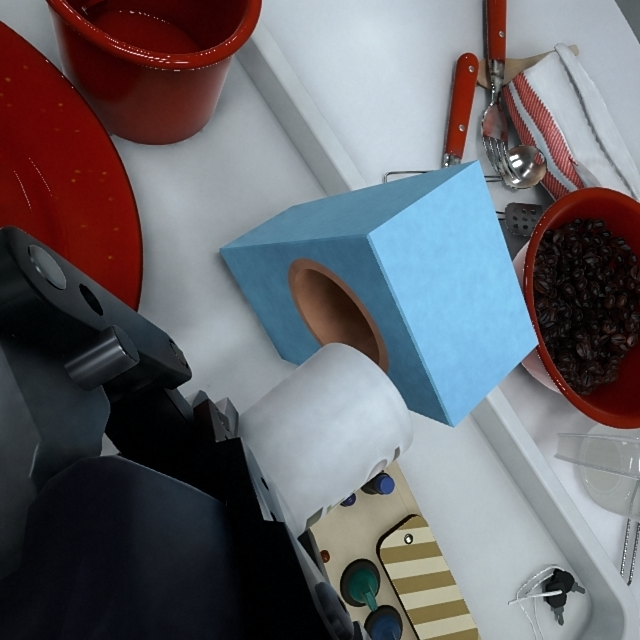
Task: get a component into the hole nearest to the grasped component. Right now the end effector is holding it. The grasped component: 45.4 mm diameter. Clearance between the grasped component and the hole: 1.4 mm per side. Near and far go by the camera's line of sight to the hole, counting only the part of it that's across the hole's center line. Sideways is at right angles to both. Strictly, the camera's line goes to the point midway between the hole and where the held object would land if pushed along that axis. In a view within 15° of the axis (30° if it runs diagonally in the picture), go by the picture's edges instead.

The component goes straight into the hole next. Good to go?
No. Swing the component's back end 2° down in the image and 7° farther from the camera, pivoting on its leading end. Move the component 28.2 mm up in the image and 10.5 mm farther from the camera. Then push it straight in.
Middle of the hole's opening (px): [334, 322]
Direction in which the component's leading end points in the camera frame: [0.74, -0.48, 0.48]
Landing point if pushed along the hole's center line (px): [390, 374]
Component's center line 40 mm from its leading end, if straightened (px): [273, 475]
